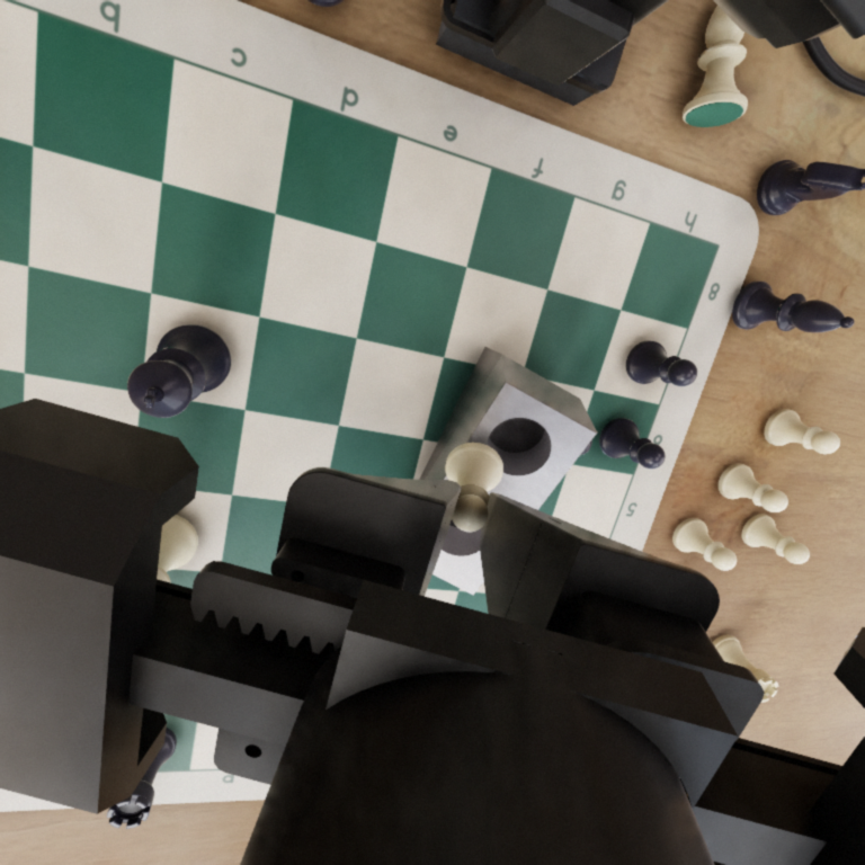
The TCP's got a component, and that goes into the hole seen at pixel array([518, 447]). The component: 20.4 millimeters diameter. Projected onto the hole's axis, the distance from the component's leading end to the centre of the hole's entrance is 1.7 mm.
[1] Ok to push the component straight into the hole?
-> No. Swing the component's back end 2.6° to the right and 7.3° nearer to the camera, pivoting on its leading end. Shift the component 15.9 mm to the right and 5.6 mm nearer to the camera. Then push it straight in.
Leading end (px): (474,465)
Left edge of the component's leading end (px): (446,465)
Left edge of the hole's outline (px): (486,448)
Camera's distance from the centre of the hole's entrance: 18.3 cm
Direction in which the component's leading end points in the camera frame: [0.13, -0.51, 0.85]
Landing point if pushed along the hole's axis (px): (474,463)
